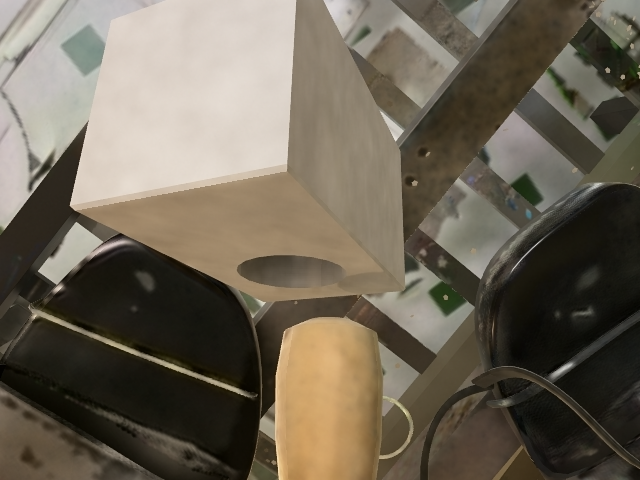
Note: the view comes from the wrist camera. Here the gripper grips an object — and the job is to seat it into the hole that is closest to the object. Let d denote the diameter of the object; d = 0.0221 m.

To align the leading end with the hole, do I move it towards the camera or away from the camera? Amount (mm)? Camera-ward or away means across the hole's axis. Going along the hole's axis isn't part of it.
2.3 mm towards
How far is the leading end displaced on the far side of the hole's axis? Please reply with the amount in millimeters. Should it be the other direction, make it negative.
2.3
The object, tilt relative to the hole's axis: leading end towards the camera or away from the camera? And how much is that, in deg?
0°
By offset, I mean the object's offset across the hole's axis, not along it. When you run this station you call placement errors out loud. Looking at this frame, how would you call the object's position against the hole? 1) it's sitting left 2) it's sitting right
2
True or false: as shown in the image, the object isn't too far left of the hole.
True
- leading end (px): (330, 321)
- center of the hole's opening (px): (291, 273)
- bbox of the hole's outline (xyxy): [237, 255, 346, 288]
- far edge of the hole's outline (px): (293, 288)
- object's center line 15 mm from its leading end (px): (329, 394)
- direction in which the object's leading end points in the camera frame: [0.03, -0.93, 0.36]
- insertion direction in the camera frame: [0.03, -0.93, 0.36]
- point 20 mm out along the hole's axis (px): (287, 366)
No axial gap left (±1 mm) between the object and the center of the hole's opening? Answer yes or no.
no
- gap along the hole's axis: 10.0 mm
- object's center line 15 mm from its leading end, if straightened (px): (329, 394)
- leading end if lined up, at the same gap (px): (289, 318)
